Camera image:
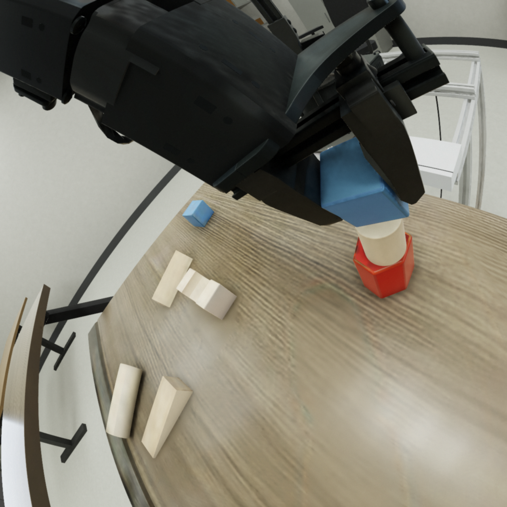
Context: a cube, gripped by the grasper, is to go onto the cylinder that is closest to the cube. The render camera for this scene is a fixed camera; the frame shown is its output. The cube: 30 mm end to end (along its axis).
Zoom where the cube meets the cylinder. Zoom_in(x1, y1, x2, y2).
zoom_in(270, 100, 450, 280)
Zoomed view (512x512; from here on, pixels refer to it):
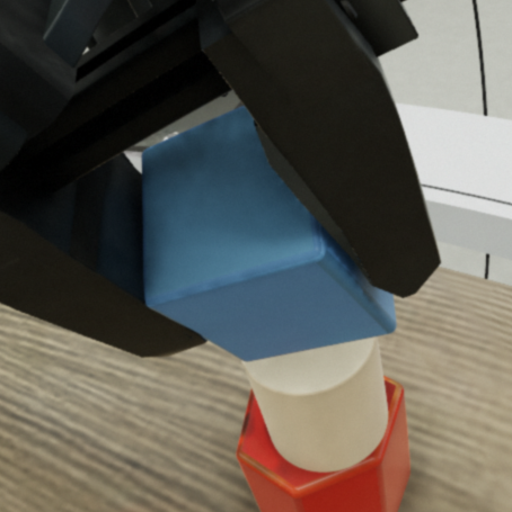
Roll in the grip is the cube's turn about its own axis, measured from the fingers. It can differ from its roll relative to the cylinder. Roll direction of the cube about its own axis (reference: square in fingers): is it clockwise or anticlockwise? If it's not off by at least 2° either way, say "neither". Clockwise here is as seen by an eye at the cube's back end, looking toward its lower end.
Clockwise
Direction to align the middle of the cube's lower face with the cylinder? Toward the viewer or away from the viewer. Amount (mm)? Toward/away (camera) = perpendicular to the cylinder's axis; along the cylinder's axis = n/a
Away, 6.4 mm
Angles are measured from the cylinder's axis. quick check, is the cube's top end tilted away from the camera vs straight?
no
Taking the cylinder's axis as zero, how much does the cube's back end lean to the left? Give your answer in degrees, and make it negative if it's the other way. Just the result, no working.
19
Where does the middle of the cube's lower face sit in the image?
[311, 272]
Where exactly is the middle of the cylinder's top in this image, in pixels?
[306, 334]
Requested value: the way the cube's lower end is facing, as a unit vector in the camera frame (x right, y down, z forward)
[0.79, 0.21, 0.58]
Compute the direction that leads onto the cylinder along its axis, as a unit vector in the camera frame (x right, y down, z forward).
[0.54, 0.54, 0.65]
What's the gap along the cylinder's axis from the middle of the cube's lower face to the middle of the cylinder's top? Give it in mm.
22.0 mm
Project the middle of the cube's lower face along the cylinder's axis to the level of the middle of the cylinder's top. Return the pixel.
[332, 353]
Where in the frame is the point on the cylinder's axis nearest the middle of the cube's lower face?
[281, 255]
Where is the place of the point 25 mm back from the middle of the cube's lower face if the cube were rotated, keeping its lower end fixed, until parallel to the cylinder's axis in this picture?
[275, 155]
